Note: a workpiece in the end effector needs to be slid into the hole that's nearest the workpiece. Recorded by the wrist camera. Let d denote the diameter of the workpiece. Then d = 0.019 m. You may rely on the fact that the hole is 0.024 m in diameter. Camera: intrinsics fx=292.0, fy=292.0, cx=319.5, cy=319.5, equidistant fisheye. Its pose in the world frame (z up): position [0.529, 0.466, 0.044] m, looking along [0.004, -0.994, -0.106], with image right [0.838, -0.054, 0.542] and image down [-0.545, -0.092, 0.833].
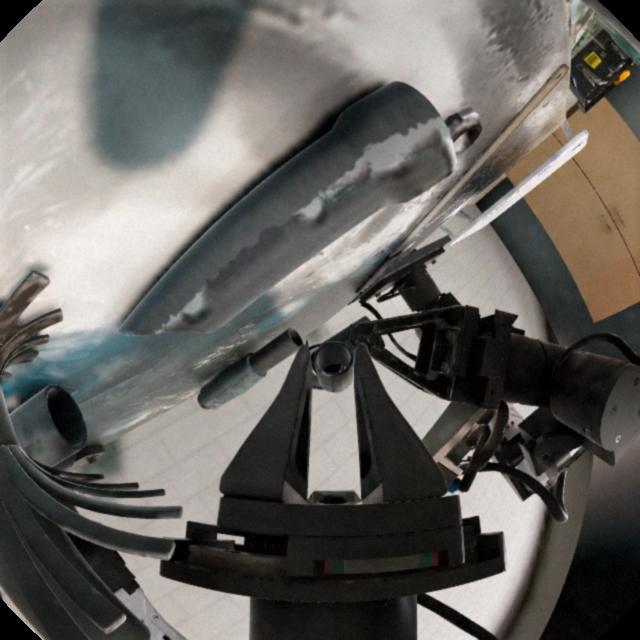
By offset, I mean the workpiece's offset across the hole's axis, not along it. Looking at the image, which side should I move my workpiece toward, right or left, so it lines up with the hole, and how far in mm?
Left, 8.6 mm
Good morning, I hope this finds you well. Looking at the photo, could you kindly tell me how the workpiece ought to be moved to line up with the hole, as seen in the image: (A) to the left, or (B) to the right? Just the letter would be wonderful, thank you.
A
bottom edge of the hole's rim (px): [321, 387]
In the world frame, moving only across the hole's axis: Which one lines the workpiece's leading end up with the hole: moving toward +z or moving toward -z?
-z
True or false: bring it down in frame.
False
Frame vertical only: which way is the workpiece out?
Toward the bottom
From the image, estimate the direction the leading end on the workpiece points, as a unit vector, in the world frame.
[-0.22, -0.88, 0.42]
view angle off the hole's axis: 5°
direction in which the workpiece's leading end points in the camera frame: [0.09, 0.55, 0.83]
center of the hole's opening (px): [321, 367]
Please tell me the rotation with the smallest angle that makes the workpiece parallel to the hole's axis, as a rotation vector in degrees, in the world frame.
[25, 0, 13]
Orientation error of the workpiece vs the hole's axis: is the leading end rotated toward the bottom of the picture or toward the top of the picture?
down
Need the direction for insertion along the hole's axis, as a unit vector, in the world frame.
[0.00, -1.00, 0.01]
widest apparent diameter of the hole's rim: 41 px
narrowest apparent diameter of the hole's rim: 40 px
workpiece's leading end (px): [335, 377]
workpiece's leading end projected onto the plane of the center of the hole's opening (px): [335, 375]
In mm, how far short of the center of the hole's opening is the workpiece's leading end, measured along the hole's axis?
Unclear from nearly end-on: about 9 to 28 mm. A side view would settle it.
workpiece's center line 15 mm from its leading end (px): [334, 365]
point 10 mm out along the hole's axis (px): [320, 368]
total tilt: 28°
